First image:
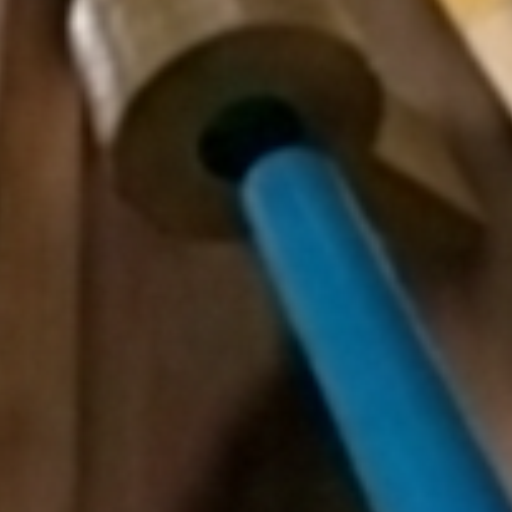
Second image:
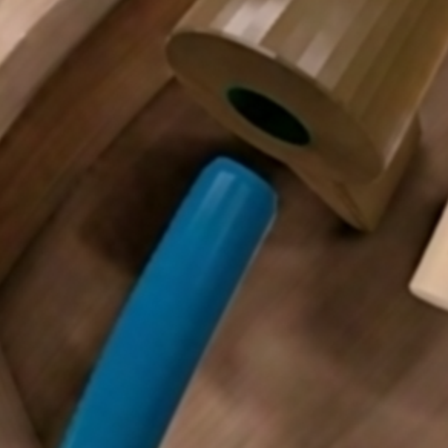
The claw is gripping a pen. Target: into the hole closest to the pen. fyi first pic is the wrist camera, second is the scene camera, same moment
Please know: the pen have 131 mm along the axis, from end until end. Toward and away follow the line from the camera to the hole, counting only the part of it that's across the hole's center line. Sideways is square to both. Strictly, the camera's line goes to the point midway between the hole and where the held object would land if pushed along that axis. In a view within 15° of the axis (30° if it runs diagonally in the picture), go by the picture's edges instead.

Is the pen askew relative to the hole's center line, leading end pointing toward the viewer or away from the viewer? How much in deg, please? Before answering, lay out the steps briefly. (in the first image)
If it were straight, the pen would be seen about 45° from end-on
It's seen about 38° from end-on
Its tail end leans 45 - 38 = 7° toward the viewer, so its leading end points away from the viewer
Answer: 7 deg away
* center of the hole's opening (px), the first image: (250, 139)
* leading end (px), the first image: (283, 179)
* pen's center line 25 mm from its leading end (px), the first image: (330, 275)
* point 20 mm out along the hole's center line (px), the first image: (284, 220)
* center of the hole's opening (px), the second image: (267, 117)
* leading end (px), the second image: (246, 176)
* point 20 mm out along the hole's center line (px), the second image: (209, 212)
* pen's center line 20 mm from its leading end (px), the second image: (190, 277)
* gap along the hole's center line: 11.2 mm
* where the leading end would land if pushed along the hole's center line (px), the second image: (278, 124)
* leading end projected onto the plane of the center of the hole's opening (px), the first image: (264, 134)
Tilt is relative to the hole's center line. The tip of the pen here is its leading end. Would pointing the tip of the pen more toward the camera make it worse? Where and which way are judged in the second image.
No
